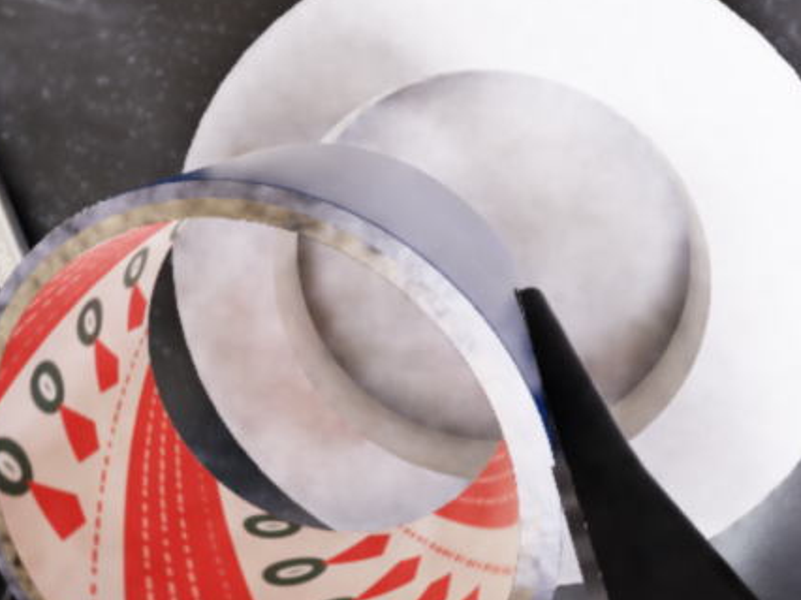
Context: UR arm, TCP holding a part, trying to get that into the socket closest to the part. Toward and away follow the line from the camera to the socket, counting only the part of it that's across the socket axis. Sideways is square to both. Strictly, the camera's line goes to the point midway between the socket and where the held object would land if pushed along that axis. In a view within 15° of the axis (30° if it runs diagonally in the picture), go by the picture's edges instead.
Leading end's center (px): [319, 357]
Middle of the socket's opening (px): [474, 284]
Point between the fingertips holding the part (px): [298, 376]
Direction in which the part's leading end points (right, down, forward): [0.27, -0.17, 0.95]
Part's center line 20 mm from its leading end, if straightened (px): [288, 401]
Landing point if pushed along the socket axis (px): [336, 332]

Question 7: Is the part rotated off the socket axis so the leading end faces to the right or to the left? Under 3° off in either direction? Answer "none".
none

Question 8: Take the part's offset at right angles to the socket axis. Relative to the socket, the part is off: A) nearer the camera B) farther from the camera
B

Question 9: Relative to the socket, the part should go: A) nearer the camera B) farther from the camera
A
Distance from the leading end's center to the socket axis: 31.0 mm
